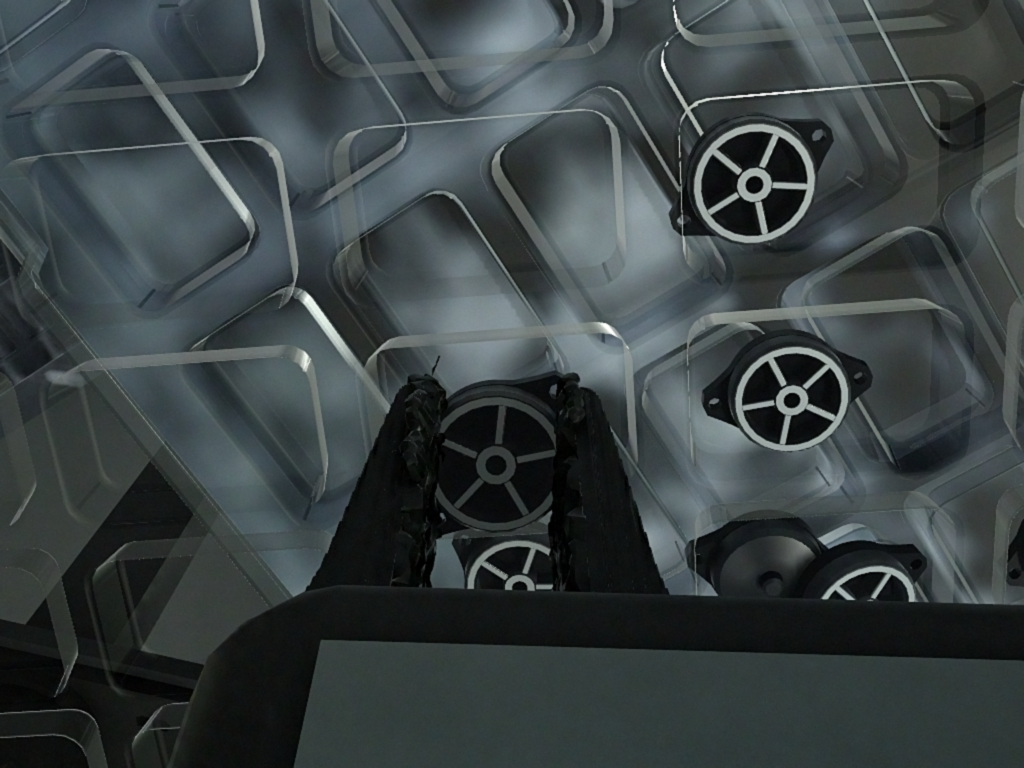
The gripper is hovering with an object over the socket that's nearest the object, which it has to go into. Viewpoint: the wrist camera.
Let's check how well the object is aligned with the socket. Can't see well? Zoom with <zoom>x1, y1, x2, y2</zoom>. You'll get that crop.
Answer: <zoom>230, 140, 790, 700</zoom>
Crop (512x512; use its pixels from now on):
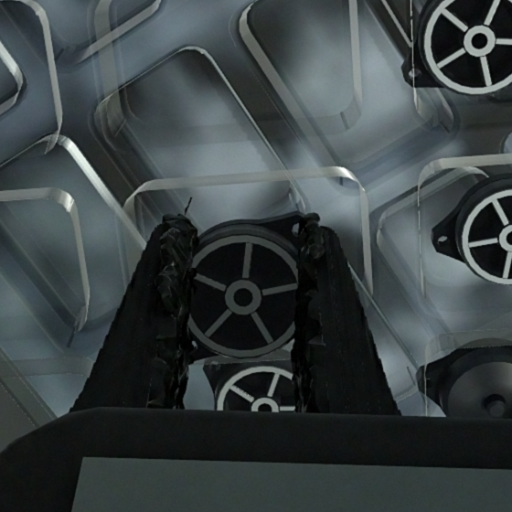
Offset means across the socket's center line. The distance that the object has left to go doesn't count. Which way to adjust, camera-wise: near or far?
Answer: Far.
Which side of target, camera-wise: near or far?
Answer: Near.
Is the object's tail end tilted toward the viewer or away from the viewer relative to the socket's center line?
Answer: Toward
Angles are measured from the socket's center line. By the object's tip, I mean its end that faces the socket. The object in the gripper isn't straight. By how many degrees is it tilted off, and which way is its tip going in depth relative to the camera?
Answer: 8°, tip away from the camera
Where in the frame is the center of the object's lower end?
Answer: (244, 284)
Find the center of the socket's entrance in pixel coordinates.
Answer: (248, 257)
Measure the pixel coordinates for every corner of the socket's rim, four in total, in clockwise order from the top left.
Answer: (114, 192), (368, 174), (376, 320), (134, 336)
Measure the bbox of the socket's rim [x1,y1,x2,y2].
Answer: [114, 174, 376, 336]
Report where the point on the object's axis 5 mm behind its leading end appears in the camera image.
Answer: (243, 294)
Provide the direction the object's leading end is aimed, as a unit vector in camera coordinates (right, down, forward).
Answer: [0.02, -0.22, 0.98]
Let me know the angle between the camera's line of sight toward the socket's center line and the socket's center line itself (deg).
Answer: 22°
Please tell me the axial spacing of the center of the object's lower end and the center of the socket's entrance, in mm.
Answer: 28.2 mm
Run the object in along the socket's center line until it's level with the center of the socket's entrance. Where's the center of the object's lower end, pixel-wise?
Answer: (251, 215)
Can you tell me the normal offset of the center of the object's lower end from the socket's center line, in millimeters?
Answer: 7.6 mm
